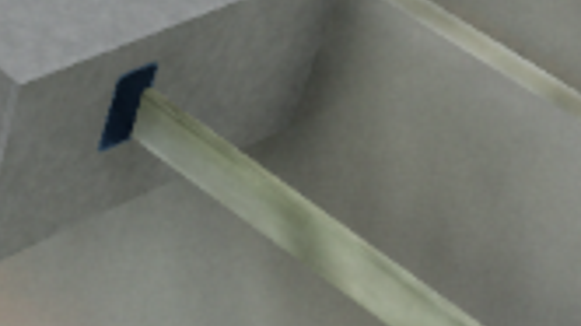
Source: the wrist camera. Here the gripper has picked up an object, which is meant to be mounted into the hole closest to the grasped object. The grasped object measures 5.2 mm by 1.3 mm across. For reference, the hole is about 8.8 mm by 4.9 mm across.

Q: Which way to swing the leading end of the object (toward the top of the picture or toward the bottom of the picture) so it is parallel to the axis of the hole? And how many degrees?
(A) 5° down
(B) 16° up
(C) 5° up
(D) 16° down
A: C

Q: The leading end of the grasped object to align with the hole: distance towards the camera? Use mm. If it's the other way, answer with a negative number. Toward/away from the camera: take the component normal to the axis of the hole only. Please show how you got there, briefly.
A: Leading end at (141, 112), hole at (127, 107)
Gap along the axis ≈ 1.4 mm
Pushed straight in, it lands at (130, 102)
Its miss has a component of 0.8 px nearer to the camera
Scale that way ≈ 5.23 px/mm
Offset = 0.8 / 5.23 = 0.2 mm
Final answer: -0.2
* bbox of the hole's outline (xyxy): [98, 62, 158, 151]
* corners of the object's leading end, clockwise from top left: (143, 90), (152, 86), (139, 133), (130, 137)
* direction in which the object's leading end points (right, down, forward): [-0.76, -0.57, 0.31]
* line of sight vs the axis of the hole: 62°
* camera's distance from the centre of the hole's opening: 17.5 cm
